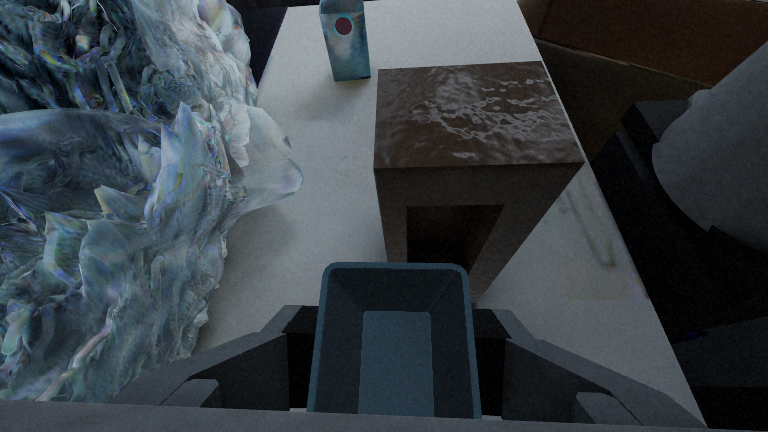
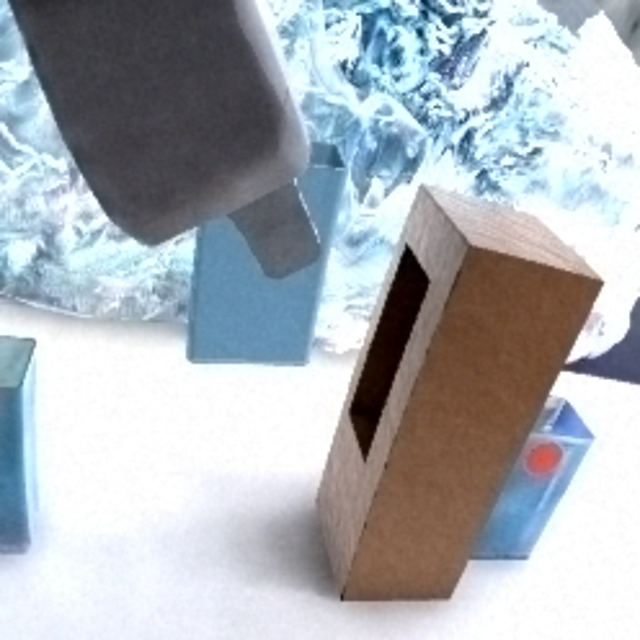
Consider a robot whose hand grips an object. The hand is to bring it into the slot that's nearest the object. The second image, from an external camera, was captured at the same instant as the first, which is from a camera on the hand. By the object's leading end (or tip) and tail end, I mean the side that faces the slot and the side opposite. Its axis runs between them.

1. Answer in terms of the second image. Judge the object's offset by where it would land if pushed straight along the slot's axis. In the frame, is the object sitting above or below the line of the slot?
Above
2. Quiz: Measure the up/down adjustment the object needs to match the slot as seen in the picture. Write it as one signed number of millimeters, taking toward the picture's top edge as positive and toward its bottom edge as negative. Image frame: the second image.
-28.6 mm
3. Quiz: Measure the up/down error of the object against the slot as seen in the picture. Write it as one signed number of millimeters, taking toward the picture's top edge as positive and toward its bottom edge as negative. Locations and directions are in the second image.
+28.6 mm
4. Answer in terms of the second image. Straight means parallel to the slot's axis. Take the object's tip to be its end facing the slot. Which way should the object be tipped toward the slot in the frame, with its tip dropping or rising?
dropping
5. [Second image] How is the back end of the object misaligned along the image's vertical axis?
Tilted down
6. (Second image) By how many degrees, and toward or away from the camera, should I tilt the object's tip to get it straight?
3 degrees, away from the camera.
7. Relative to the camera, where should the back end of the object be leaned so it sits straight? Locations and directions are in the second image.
Toward the camera
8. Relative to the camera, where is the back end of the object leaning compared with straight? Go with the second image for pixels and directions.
Away from the camera
